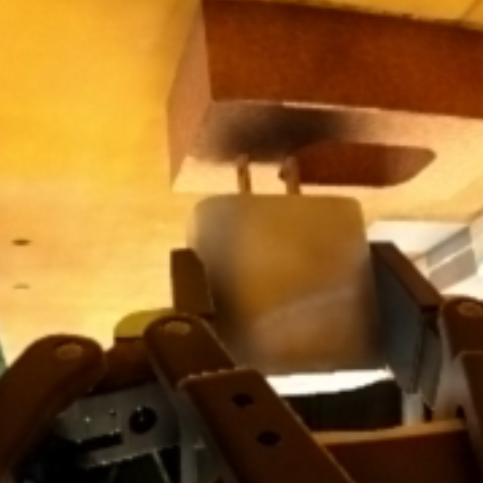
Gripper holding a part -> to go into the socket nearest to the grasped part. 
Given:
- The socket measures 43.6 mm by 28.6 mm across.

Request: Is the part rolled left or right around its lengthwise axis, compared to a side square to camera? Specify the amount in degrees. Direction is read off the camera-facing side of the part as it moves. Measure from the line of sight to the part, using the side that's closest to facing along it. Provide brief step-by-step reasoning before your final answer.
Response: Across its leading end, its midline runs from [238, 156] to [291, 159]
Square to the camera, that would run from [237, 161] to [293, 154]
So it's rolled about 21° right
Answer: 21° right

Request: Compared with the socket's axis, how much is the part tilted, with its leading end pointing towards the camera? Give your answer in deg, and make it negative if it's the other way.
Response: -1

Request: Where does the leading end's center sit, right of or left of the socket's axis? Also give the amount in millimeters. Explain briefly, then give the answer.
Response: Leading end at [265, 157], socket at [357, 166]
Gap along the axis ≈ 3.4 mm
Pushed straight in, it lands at [263, 146]
Its miss has a component of 89.8 px left
Scale that way ≈ 3.71 px/mm
Offset = 89.8 / 3.71 = 24.2 mm
Answer: 24.2 mm left

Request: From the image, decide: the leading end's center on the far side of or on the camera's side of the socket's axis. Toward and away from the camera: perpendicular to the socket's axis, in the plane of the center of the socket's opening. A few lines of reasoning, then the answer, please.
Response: Leading end at [265, 157], socket at [357, 166]
Gap along the axis ≈ 3.4 mm
Pushed straight in, it lands at [263, 146]
Its miss has a component of 33.4 px towards the camera
Scale that way ≈ 1.55 px/mm
Offset = 33.4 / 1.55 = 21.5 mm
Answer: camera's side

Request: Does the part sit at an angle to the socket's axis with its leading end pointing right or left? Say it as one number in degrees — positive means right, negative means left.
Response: -1

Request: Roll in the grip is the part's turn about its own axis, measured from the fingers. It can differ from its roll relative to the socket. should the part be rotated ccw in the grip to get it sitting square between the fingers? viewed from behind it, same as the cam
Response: yes

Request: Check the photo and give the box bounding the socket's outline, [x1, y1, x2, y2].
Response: [277, 141, 435, 188]

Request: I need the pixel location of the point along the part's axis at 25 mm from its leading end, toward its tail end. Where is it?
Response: [277, 250]

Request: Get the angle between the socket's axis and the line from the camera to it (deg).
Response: 67

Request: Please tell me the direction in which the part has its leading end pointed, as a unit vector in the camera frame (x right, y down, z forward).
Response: [-0.07, -0.95, 0.30]

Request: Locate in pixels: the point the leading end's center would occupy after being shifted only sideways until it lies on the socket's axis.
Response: [359, 177]
